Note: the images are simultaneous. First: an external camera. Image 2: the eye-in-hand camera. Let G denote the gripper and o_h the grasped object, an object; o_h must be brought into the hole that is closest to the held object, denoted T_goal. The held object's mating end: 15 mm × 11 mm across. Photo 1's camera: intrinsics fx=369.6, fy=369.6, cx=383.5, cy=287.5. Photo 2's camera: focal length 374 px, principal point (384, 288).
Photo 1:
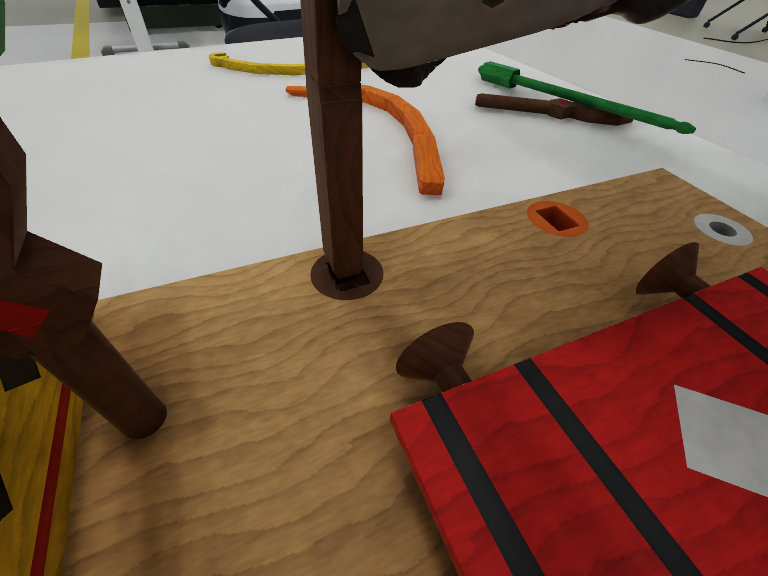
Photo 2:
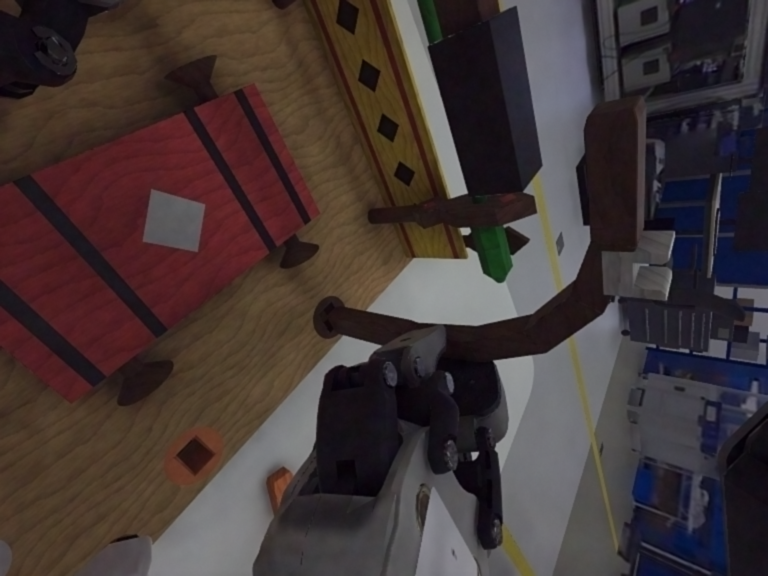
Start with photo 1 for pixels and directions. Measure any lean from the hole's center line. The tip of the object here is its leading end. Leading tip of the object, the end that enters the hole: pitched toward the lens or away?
Toward the lens
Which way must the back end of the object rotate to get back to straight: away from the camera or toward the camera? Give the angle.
Toward the camera, 2°
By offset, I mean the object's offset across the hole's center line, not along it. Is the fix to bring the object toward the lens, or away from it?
Toward the lens, 1.4 mm.
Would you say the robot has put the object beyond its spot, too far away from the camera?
Yes
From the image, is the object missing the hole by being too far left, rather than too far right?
Yes
